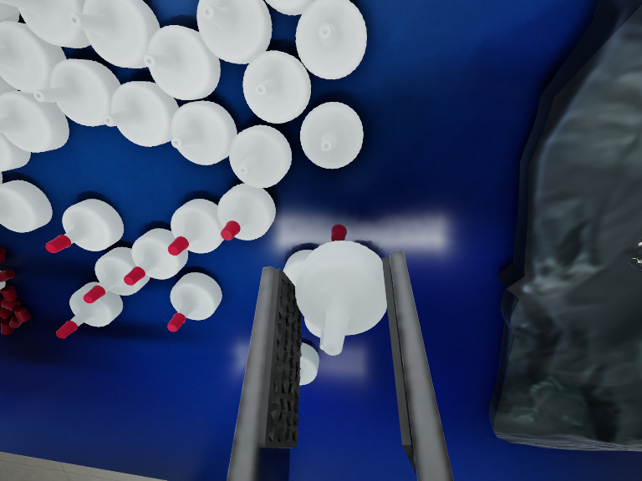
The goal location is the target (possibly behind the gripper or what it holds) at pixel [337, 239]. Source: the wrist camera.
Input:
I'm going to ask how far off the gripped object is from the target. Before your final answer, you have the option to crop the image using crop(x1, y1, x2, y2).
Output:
crop(260, 170, 450, 360)
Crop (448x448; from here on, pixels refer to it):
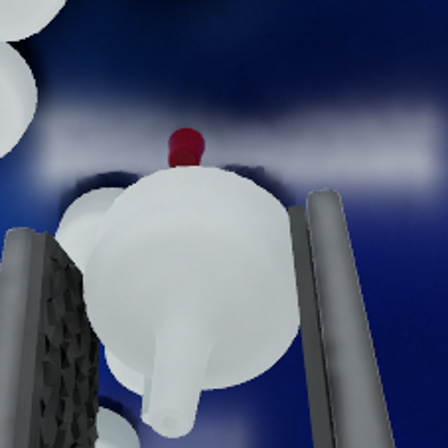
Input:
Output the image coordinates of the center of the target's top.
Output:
(183, 163)
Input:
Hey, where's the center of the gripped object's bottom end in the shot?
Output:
(198, 257)
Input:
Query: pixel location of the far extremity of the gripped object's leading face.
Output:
(186, 339)
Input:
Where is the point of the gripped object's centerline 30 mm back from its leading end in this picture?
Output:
(177, 381)
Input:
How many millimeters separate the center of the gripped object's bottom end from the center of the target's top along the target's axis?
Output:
41.6 mm
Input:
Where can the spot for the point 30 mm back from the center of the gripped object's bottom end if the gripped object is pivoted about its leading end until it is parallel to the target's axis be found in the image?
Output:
(185, 386)
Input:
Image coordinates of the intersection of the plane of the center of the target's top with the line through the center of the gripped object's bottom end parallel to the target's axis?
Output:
(208, 150)
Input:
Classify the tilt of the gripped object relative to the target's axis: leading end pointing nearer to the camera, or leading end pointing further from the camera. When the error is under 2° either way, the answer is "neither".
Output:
neither
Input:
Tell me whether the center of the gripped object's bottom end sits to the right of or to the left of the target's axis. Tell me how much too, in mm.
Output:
Right, 4.8 mm
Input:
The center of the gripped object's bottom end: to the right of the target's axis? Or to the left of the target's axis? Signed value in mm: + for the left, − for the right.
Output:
-4.8
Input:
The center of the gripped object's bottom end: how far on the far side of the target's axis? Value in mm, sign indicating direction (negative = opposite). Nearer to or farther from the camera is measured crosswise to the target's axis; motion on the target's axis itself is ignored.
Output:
-3.8
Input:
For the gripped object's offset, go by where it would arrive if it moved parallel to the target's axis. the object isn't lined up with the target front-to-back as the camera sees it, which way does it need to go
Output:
back, away from the camera
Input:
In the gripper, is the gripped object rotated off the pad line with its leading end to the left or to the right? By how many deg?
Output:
0°
